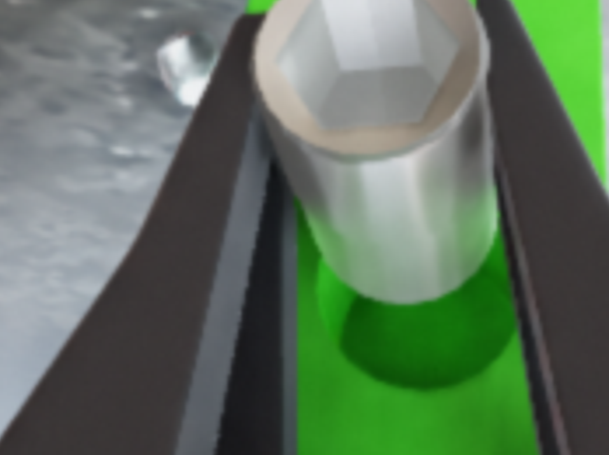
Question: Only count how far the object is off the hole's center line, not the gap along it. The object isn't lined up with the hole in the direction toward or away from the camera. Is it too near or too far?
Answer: Too far

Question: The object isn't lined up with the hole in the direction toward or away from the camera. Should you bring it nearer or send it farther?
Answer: Nearer

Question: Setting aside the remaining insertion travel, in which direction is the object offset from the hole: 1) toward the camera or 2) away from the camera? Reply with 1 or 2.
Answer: 2
